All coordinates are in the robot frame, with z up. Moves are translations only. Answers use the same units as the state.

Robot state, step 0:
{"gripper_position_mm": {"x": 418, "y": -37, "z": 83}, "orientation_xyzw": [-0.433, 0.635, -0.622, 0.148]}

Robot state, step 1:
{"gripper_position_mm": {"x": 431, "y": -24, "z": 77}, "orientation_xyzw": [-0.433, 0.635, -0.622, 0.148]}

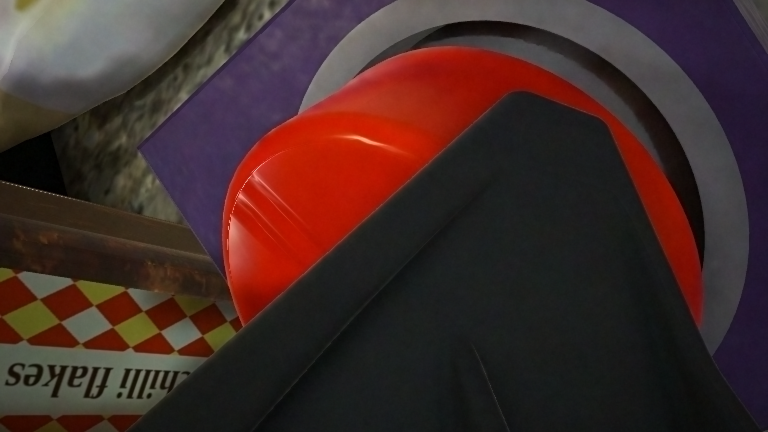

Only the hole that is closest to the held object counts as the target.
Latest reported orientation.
[-0.433, 0.635, -0.622, 0.148]
